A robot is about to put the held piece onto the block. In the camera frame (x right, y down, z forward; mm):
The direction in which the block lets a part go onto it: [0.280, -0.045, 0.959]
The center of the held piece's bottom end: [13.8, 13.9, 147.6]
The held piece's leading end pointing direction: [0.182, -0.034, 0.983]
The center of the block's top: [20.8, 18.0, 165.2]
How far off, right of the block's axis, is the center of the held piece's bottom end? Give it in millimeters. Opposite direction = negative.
-1.9
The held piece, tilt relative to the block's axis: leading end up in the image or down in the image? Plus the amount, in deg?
0.7° down
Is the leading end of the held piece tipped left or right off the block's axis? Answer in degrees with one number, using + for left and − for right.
5.8
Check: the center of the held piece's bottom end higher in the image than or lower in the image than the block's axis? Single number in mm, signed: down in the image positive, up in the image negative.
-4.9
